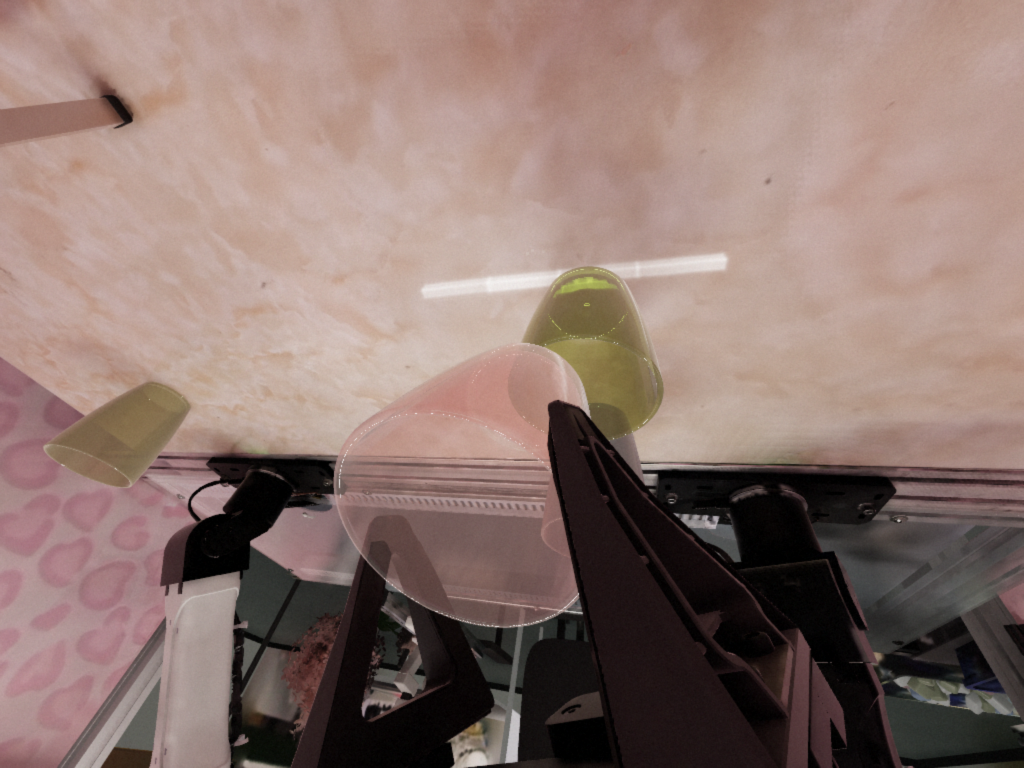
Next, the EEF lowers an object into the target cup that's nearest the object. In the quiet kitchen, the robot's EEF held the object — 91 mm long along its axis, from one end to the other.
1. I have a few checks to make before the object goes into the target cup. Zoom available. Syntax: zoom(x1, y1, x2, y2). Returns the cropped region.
zoom(220, 120, 780, 680)
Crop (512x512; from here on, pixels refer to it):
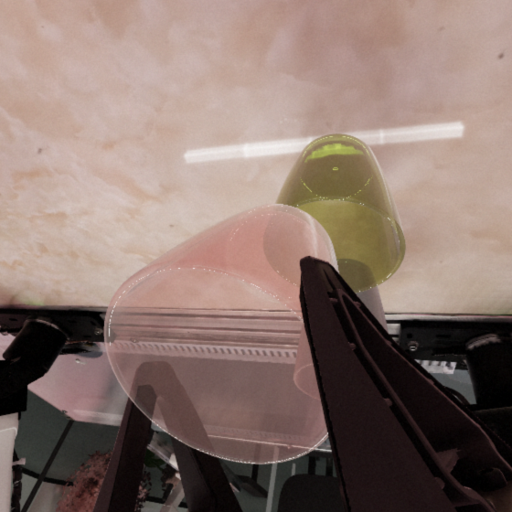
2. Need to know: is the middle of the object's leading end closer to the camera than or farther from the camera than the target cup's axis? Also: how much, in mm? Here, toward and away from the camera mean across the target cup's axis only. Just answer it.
9.5 mm closer
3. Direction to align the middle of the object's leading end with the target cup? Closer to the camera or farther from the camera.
farther
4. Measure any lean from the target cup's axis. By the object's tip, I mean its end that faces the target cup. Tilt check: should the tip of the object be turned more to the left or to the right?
left
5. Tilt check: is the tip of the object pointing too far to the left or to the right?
right
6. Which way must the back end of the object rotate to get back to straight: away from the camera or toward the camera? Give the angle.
Away from the camera, 20°
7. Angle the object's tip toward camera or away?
toward
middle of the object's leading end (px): (279, 255)
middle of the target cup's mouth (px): (331, 252)
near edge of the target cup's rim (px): (341, 201)
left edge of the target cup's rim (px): (266, 245)
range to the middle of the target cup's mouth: 21.1 cm
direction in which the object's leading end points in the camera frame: [0.27, -0.40, 0.88]
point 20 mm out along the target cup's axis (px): (329, 278)
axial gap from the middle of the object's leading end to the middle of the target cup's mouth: 16.2 mm
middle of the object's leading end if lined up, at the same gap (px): (330, 273)
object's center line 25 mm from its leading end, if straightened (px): (272, 291)
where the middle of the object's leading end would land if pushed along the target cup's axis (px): (283, 235)
